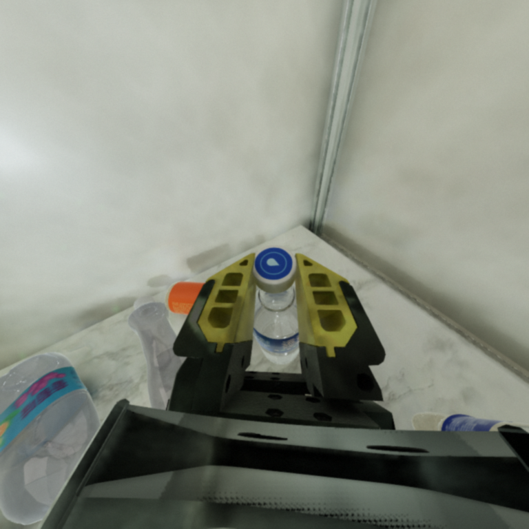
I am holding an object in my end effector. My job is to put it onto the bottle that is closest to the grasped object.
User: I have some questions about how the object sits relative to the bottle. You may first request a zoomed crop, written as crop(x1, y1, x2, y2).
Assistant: crop(220, 240, 320, 340)
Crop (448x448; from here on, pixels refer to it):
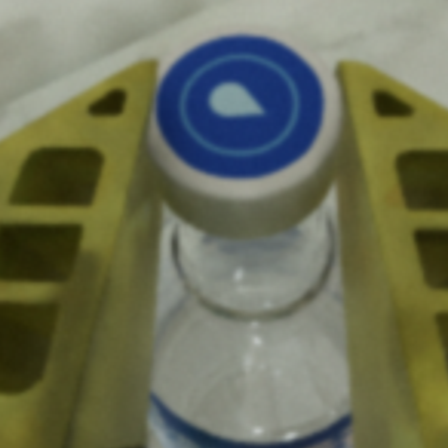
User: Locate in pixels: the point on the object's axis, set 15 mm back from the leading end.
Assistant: (239, 103)
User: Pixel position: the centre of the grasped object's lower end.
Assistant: (242, 150)
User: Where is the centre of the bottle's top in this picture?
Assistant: (249, 198)
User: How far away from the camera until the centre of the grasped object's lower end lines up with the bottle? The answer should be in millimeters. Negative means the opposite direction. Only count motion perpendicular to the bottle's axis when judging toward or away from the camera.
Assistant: -3
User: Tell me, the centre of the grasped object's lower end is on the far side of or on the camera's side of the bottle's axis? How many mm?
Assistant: Far side, 3 mm
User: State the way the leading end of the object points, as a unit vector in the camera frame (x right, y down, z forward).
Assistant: [0.09, 0.51, 0.86]
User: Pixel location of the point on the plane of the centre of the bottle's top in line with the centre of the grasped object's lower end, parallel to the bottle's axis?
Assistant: (245, 185)
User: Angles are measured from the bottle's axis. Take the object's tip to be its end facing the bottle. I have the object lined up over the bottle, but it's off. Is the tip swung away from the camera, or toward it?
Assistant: Away from the camera.
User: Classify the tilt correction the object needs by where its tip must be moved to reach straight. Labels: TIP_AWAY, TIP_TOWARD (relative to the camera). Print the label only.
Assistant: TIP_TOWARD
